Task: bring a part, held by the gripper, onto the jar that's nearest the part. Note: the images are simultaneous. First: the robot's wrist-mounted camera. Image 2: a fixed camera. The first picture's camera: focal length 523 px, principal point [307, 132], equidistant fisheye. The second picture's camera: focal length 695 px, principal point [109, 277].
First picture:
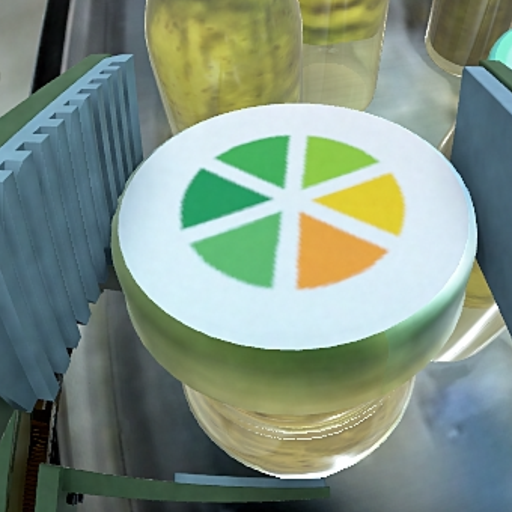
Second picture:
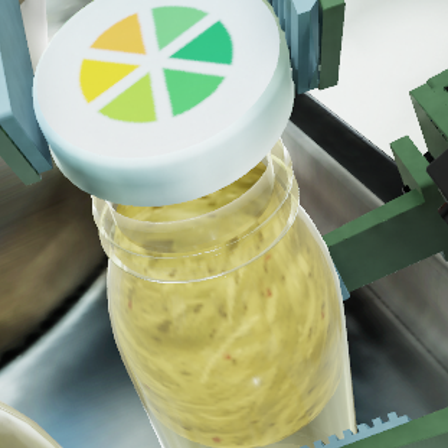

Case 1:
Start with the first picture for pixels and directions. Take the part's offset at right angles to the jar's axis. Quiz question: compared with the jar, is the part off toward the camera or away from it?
Away from it

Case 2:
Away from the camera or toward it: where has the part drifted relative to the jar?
Away from it

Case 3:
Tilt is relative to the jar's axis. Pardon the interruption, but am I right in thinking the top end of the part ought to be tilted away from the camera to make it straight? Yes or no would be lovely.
No

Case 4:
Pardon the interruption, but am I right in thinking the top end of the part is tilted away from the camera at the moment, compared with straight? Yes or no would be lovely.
Yes
